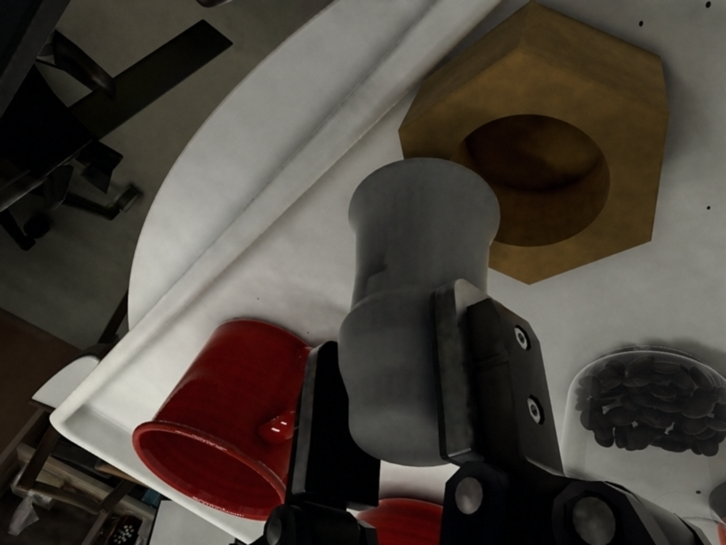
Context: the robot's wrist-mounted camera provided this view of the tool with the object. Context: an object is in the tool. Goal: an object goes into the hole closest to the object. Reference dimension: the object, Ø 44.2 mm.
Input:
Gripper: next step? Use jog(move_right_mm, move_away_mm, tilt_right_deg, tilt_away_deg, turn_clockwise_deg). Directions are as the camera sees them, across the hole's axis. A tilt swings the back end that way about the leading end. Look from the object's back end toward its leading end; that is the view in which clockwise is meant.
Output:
jog(26.2, -8.4, -12, -4, 0)
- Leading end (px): [422, 216]
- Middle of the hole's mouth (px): [524, 186]
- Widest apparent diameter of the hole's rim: 164 px
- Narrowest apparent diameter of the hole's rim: 132 px
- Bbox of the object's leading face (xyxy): [349, 156, 499, 264]
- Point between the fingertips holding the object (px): [406, 329]
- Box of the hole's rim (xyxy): [446, 114, 610, 246]
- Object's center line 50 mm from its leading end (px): [416, 362]
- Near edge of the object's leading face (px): [435, 156]
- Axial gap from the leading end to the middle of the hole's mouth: 14.7 mm
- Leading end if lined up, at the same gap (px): [518, 216]
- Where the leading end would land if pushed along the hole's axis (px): [433, 187]
